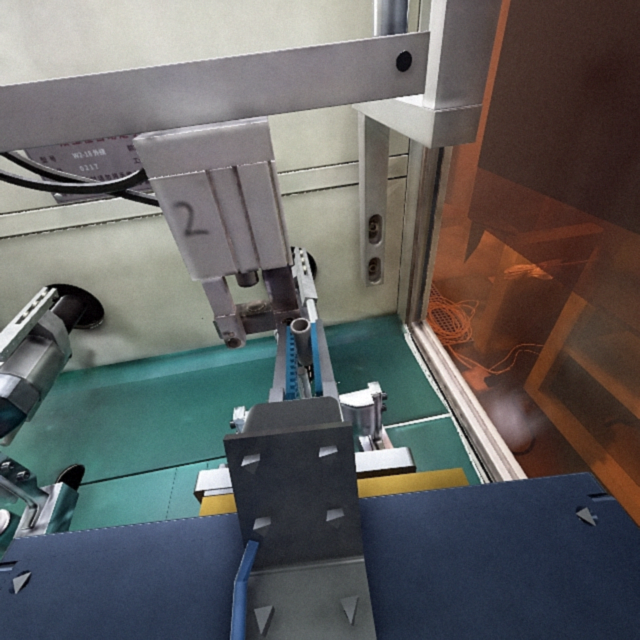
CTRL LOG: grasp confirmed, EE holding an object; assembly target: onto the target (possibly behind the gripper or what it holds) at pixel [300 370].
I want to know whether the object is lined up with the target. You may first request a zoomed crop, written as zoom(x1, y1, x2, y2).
zoom(250, 310, 350, 410)
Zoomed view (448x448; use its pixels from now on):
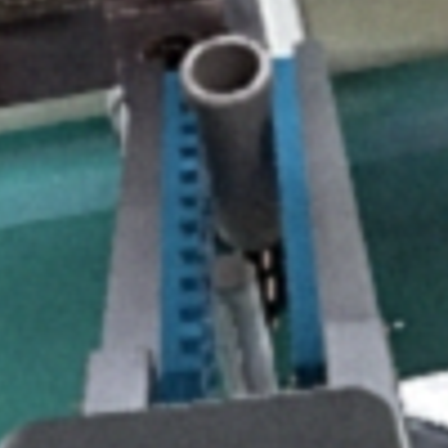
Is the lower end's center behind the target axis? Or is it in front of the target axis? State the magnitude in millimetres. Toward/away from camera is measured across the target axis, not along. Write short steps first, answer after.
Lower end at [252, 222], target at [226, 270]
Gap along the axis ≈ 6.9 mm
Pushed straight on, it lands at [259, 257]
Its miss has a component of 6.6 px away from the viewer
Scale that way ≈ 5.61 px/mm
Offset = 6.6 / 5.61 = 1.2 mm
Final answer: Behind, 1.2 mm
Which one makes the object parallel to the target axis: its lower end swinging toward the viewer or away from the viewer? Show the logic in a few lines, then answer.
Lower end at [252, 222]
30 mm back along its center line: [225, 70]
If it were straight, that would be at [220, 51]
The difference has a component of 18.5 px toward the viewer
At about 5.51 px/mm, that's 18.5 / 5.51 = 3.4 mm
Its rear end leans asin(3.4 / 30) = 7° that way, so its lower end points away from the viewer
Final answer: Toward
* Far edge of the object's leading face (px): [246, 194]
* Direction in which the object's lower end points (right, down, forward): [0.07, 0.68, 0.73]
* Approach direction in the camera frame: [0.10, 0.76, 0.65]
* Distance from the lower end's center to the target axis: 4.8 mm
